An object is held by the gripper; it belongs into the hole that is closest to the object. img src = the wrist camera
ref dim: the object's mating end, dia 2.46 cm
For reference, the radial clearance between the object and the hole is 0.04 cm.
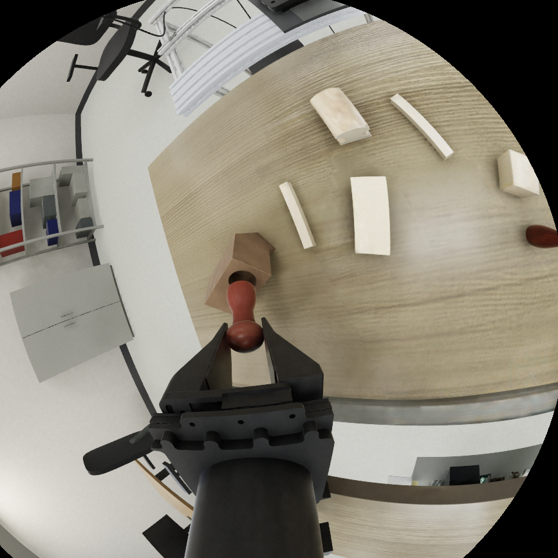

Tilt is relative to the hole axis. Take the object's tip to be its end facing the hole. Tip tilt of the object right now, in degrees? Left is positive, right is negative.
+6°

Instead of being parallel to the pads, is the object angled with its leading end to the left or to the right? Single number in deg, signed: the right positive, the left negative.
-1

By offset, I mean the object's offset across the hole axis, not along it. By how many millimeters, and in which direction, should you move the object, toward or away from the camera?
3.6 mm away from the camera
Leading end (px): (240, 290)
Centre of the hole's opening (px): (242, 281)
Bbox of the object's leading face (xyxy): [226, 280, 255, 300]
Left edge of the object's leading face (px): (226, 291)
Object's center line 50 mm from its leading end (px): (245, 340)
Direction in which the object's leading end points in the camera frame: [-0.06, -0.77, 0.63]
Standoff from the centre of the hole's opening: 15.9 mm
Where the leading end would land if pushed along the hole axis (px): (241, 278)
